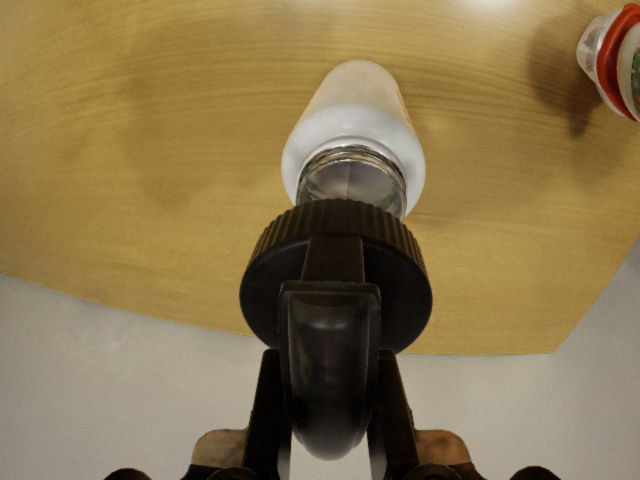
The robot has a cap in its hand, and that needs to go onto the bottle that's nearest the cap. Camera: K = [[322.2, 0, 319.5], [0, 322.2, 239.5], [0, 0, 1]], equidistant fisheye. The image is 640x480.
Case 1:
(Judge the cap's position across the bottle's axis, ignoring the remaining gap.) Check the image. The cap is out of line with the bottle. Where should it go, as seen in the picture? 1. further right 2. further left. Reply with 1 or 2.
1

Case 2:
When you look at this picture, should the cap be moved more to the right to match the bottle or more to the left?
right

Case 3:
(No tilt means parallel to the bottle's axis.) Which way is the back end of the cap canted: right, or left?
It's canted right.

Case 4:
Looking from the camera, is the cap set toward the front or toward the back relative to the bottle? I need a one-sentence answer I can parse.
It is set toward the front.

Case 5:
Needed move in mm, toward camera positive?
-3 mm

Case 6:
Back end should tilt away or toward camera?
away
